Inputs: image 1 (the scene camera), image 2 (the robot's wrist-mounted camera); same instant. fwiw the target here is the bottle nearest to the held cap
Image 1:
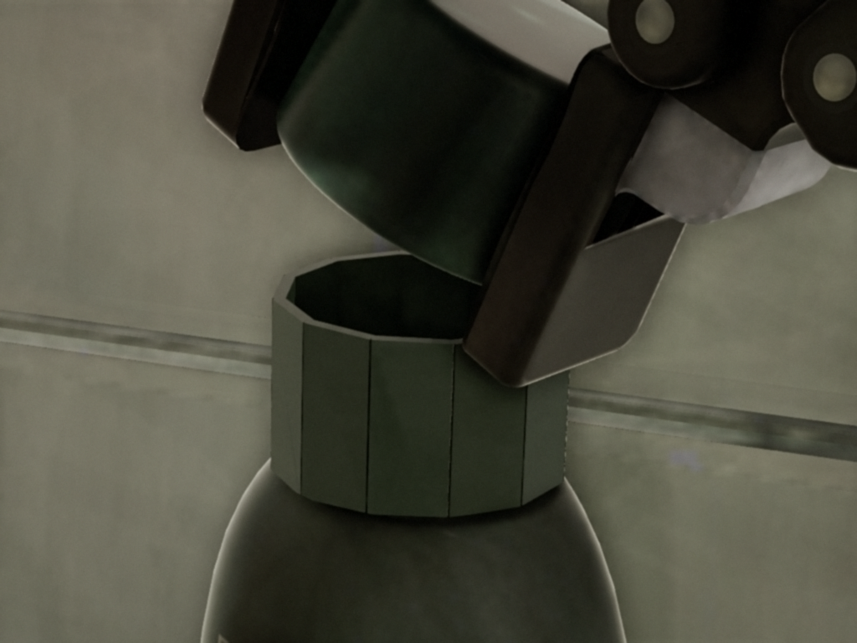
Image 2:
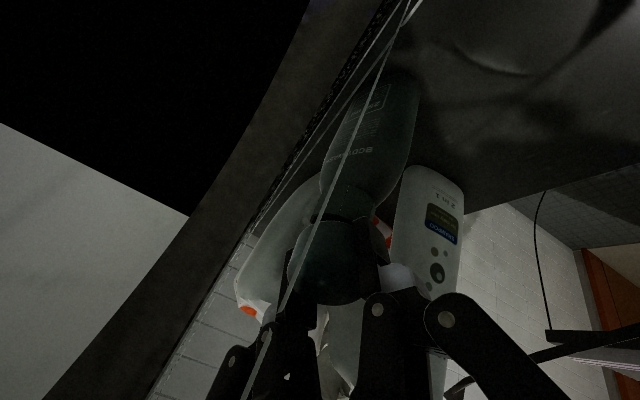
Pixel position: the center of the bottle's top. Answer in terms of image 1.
(424, 293)

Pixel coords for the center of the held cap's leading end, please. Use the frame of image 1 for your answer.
(423, 206)

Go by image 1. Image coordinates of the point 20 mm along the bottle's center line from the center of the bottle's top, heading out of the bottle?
(428, 113)

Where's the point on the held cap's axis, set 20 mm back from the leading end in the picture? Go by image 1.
(512, 48)

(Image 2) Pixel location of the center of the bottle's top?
(337, 230)

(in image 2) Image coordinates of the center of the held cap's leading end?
(331, 246)

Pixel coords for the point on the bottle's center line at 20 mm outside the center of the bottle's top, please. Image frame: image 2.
(325, 264)

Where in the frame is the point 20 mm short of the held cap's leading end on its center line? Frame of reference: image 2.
(326, 277)

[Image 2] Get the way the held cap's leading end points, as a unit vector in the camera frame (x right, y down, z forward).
[0.17, -0.52, 0.84]

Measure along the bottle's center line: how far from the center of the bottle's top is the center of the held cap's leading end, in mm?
9.7 mm

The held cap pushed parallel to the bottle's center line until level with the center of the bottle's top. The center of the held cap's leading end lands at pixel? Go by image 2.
(337, 230)

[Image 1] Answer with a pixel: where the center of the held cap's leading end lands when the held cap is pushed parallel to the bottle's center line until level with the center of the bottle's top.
(421, 293)

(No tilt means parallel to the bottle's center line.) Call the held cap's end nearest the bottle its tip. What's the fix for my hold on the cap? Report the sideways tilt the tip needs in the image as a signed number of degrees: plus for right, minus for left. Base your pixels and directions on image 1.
27°

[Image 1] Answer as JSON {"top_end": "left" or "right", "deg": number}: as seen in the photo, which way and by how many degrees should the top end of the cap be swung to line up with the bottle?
{"top_end": "left", "deg": 27}

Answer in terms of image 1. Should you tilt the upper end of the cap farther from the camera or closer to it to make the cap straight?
farther
